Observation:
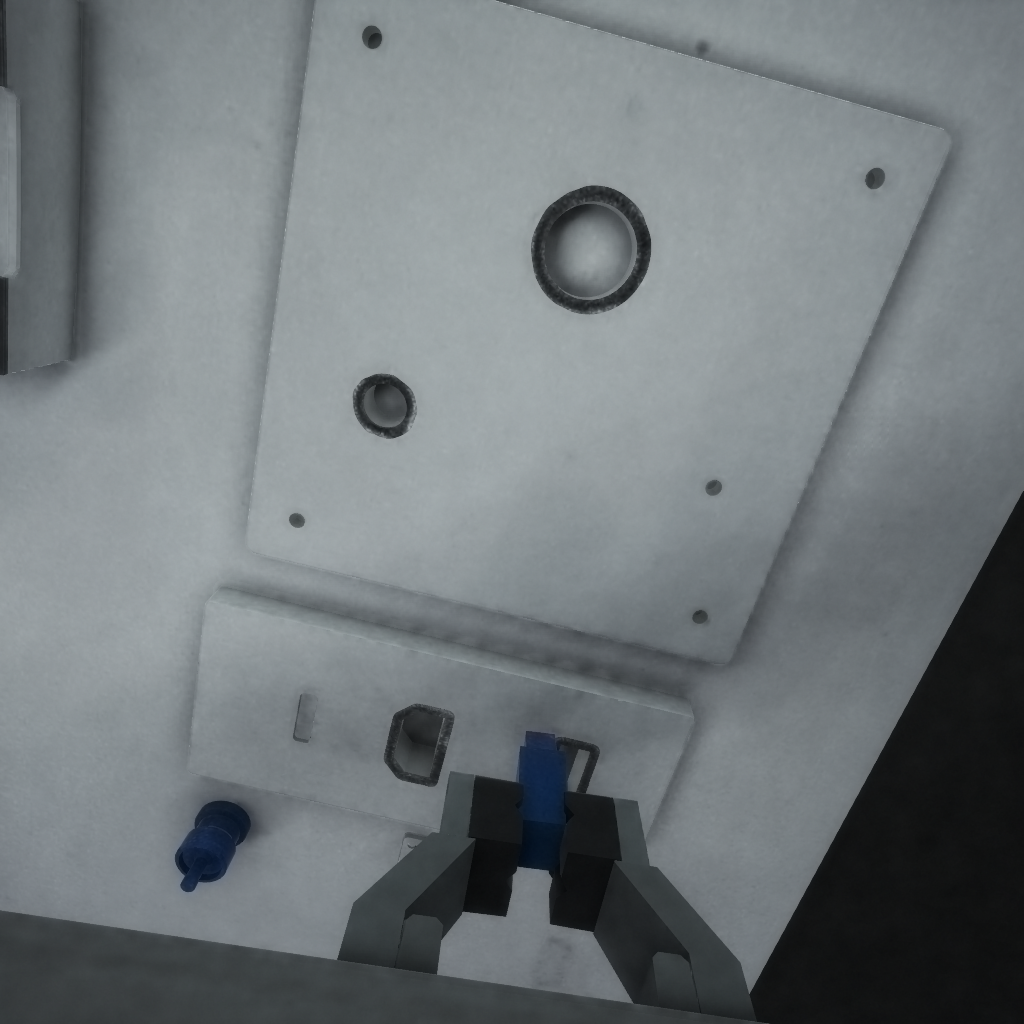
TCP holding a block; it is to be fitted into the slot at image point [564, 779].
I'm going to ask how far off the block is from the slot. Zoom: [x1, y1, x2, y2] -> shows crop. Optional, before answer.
[310, 550, 700, 940]
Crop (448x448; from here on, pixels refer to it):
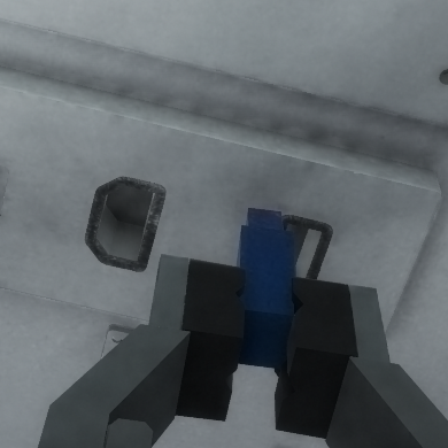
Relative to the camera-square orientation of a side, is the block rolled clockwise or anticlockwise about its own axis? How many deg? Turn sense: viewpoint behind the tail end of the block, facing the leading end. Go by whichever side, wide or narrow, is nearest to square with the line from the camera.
9.8 degrees clockwise
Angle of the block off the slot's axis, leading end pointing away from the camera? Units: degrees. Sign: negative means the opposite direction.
+10.5
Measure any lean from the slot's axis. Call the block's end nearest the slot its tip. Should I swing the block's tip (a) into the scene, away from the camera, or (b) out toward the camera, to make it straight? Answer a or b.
b
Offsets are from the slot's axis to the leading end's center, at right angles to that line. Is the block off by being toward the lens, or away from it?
Toward the lens, 13.4 mm.
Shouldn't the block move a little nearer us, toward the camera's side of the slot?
No
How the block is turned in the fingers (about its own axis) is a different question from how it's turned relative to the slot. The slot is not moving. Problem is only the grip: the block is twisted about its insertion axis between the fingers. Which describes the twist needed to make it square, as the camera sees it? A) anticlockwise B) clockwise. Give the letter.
B
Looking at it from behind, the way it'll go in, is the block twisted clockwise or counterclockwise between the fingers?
counterclockwise
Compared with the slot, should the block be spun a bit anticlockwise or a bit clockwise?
clockwise
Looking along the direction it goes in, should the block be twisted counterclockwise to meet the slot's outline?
No.
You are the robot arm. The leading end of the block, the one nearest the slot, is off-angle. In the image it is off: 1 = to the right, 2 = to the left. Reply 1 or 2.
2
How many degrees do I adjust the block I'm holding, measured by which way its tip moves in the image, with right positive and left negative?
2.2°
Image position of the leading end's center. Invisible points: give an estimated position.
(258,252)
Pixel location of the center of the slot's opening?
(292,263)
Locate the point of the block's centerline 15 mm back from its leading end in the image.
(260,297)
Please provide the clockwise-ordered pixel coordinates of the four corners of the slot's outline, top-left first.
(287,223), (322,231), (297,301), (264,294)
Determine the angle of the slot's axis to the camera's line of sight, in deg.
41.4
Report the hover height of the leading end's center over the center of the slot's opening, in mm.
12.0
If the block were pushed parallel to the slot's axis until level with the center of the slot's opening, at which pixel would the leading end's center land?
(259,211)
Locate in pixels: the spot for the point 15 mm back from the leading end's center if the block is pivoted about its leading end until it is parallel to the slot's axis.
(257,311)
